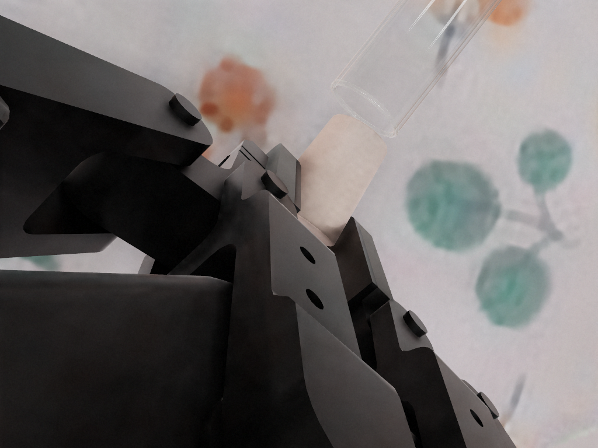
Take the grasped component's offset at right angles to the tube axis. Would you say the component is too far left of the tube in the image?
No
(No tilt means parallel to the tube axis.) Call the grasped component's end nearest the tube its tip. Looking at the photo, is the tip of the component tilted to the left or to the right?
To the left.
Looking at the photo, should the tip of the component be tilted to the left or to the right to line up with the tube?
To the right.
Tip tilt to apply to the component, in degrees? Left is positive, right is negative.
-4°
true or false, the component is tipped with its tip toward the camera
false
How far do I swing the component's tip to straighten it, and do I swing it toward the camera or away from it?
6°, toward the camera
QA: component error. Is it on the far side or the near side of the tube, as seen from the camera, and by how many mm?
Far side, 4 mm
